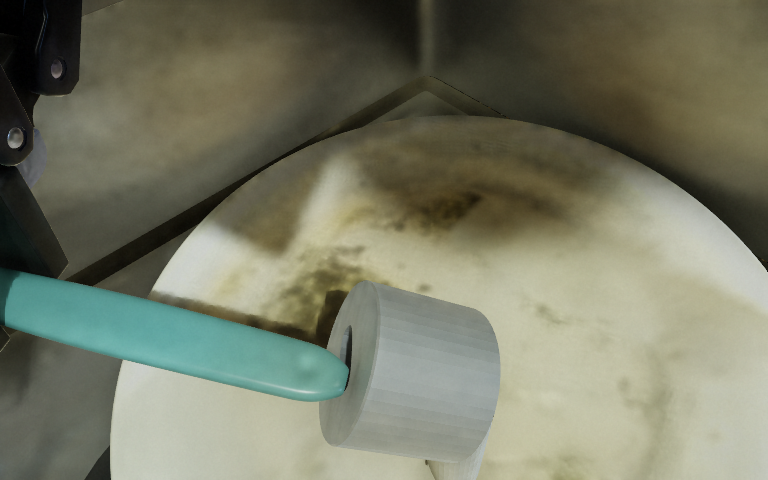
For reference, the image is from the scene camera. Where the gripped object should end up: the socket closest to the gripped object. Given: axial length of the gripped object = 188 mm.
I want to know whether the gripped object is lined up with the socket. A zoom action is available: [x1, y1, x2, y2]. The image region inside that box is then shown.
[100, 170, 410, 480]
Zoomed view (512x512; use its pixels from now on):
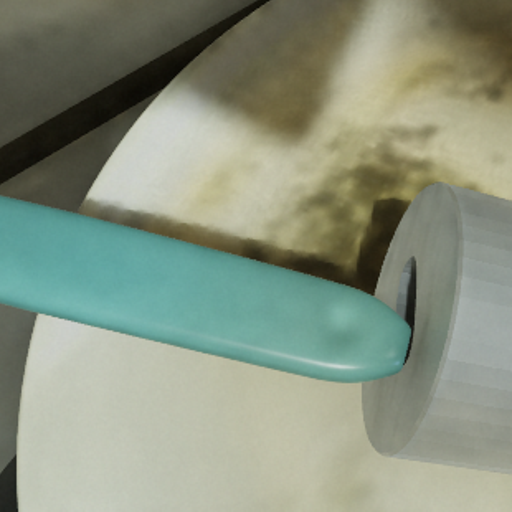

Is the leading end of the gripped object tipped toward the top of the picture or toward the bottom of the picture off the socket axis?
down

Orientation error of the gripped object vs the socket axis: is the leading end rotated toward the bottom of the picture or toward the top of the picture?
down

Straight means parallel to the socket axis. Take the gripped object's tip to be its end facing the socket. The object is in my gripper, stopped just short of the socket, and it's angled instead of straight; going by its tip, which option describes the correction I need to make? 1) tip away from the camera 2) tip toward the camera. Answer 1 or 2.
1

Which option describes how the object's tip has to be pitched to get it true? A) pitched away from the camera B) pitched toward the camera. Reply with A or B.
A

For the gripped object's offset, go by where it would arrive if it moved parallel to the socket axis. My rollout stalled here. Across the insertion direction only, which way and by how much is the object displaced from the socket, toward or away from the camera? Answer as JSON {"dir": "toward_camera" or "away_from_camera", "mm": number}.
{"dir": "toward_camera", "mm": 12.4}

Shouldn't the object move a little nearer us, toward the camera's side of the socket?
No

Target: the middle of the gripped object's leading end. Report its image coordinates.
[406, 349]

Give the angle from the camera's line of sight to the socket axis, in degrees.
73°

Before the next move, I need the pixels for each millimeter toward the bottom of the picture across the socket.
6.0

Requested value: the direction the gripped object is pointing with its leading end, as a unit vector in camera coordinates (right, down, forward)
[0.96, 0.26, 0.05]

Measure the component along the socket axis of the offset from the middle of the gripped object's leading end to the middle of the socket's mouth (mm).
2.3 mm

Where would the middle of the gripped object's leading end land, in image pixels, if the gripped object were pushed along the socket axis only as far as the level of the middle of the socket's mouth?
[420, 352]
